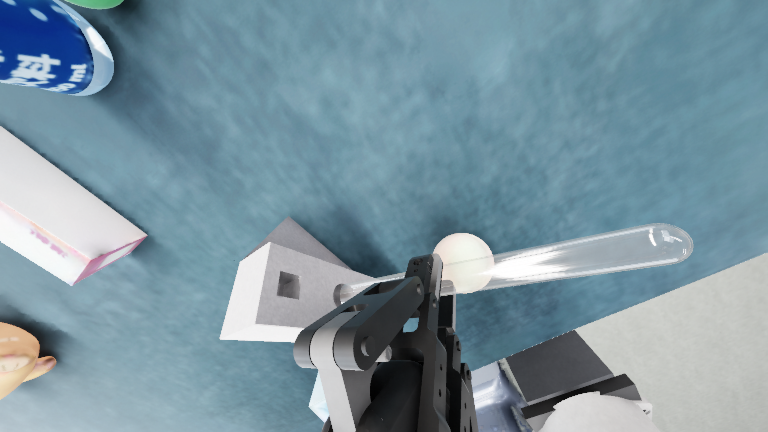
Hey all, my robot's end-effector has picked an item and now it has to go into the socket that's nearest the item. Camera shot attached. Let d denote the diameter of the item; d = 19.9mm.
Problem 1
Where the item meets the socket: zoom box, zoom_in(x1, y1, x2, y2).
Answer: zoom_in(290, 230, 390, 330)
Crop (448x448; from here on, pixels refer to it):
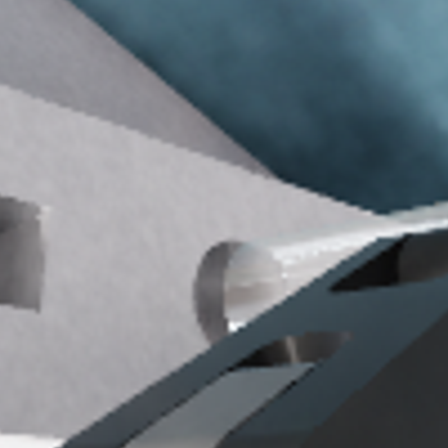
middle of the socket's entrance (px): (241, 302)
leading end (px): (256, 296)
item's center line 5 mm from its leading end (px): (278, 293)
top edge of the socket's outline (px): (222, 240)
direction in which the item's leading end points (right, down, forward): [-0.86, 0.28, 0.43]
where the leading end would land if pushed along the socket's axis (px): (241, 302)
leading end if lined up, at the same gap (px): (256, 297)
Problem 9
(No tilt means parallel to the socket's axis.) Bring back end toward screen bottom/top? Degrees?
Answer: Toward screen top, 9°
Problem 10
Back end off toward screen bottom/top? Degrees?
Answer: Toward screen bottom, 9°
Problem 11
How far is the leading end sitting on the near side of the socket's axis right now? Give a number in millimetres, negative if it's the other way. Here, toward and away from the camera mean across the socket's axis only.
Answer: 0.0
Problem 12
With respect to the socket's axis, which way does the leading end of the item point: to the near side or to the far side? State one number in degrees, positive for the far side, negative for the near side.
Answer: -3
